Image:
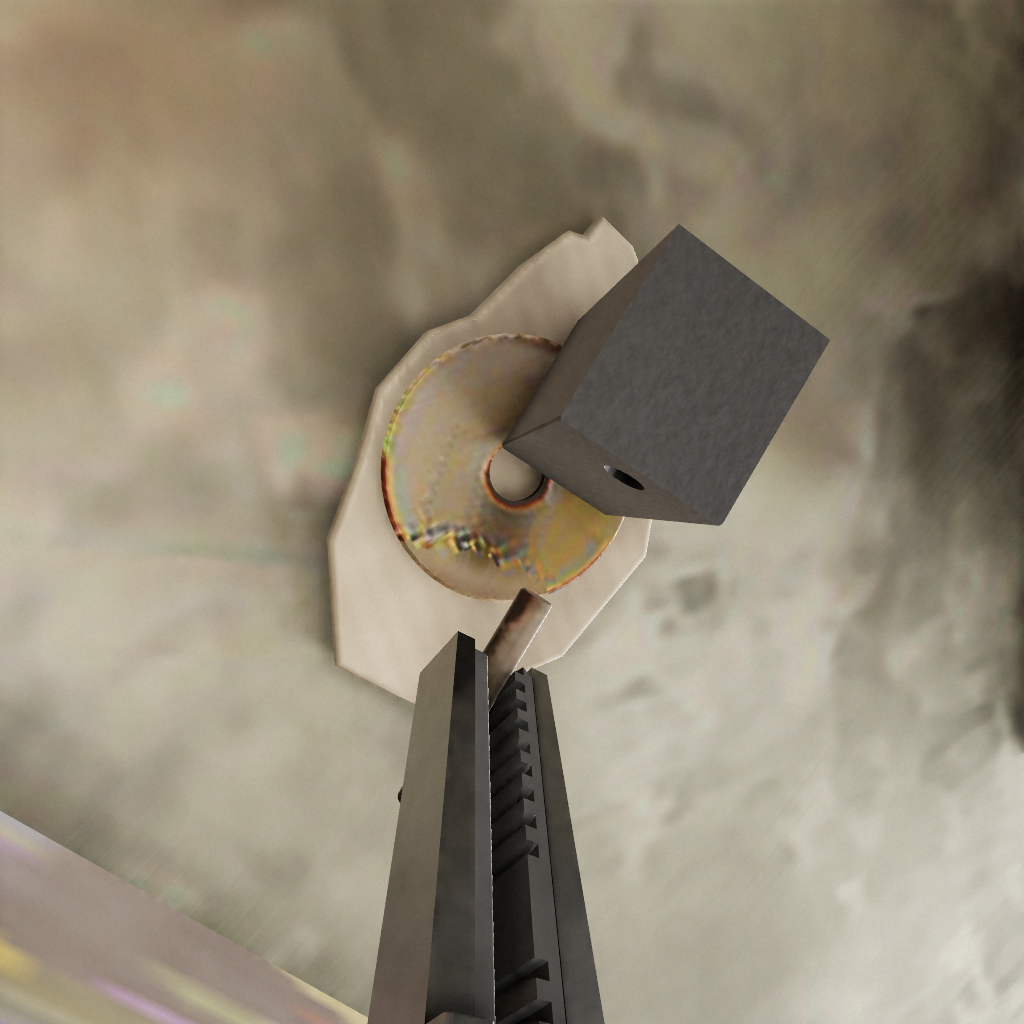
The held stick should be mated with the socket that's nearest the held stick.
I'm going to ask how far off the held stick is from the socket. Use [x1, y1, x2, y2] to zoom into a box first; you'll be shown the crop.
[360, 320, 740, 700]
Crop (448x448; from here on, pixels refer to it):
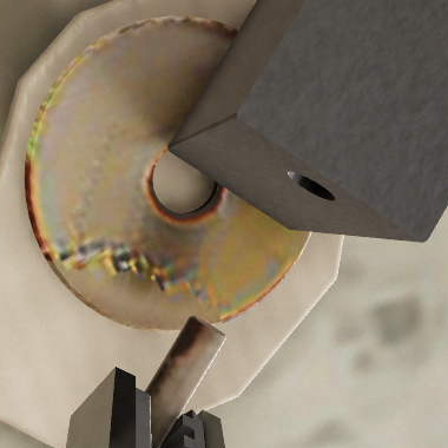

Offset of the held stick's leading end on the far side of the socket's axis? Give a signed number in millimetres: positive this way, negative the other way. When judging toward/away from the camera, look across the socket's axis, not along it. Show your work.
Leading end at (208, 325), socket at (311, 186)
Gap along the axis ≈ 27.3 mm
Pushed straight in, it lands at (301, 172)
Its miss has a component of 6.9 px to the near side
Scale that way ≈ 1.38 px/mm
Offset = 6.9 / 1.38 = 5.0 mm
=> -5.0

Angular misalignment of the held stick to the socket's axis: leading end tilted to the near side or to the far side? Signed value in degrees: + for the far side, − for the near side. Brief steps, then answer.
Leading end at (208, 325)
10 mm back along its center line: (174, 382)
If it were straight, that would be at (174, 383)
The difference has a component of 0.6 px to the far side
At about 0.73 px/mm, that's 0.6 / 0.73 = 0.8 mm
Its tail end leans asin(0.8 / 10) = 5° that way, so its leading end points to the near side
=> -5
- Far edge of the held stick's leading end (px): (210, 323)
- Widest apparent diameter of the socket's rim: 55 px
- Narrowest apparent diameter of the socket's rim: 11 px
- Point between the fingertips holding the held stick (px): (146, 422)
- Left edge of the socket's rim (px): (287, 172)
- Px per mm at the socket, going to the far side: 1.3
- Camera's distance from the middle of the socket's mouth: 12.0 cm
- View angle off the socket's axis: 78°
